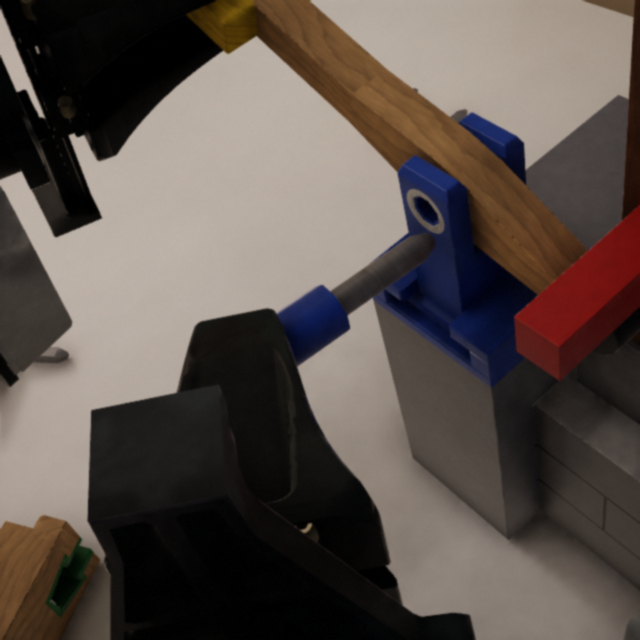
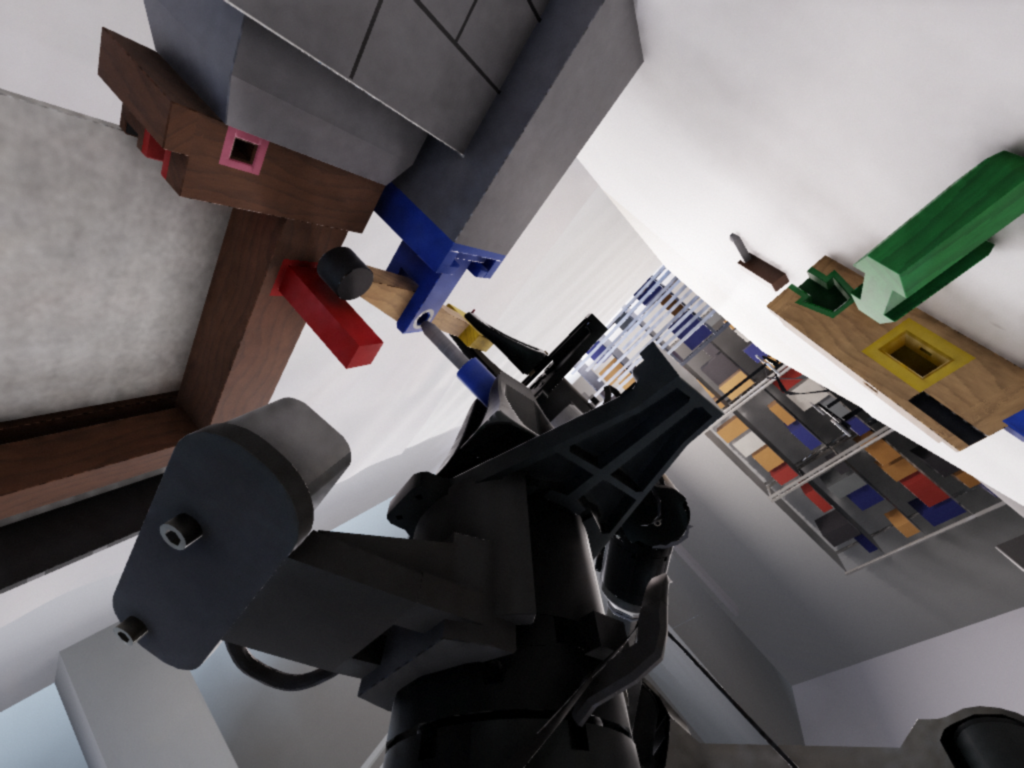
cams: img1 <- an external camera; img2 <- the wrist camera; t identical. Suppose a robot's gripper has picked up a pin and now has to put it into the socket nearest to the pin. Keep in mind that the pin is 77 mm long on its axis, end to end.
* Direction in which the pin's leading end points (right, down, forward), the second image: [-0.70, -0.71, 0.09]
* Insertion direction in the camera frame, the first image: [0.75, -0.61, 0.28]
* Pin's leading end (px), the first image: (431,239)
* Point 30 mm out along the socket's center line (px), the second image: (458,354)
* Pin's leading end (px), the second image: (423,323)
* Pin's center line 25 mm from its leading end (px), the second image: (454,354)
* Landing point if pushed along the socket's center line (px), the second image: (417,316)
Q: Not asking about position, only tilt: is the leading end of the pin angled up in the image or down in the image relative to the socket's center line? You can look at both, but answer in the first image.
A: Down
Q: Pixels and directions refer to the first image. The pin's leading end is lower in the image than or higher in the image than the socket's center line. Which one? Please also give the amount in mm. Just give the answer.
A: 7 mm lower
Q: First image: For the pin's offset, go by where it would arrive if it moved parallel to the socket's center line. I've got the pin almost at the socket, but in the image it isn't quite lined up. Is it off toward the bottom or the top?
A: bottom
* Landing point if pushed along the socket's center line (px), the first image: (444,228)
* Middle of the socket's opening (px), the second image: (423,319)
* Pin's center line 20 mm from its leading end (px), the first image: (374,278)
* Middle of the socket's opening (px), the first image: (425,211)
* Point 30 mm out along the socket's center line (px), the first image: (346,274)
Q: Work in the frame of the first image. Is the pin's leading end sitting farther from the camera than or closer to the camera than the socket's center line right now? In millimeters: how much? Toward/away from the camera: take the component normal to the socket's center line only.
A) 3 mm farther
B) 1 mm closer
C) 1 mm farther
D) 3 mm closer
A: D
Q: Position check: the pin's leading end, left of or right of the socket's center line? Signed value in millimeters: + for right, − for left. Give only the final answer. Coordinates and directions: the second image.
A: -2
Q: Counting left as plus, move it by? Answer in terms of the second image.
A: -2 mm
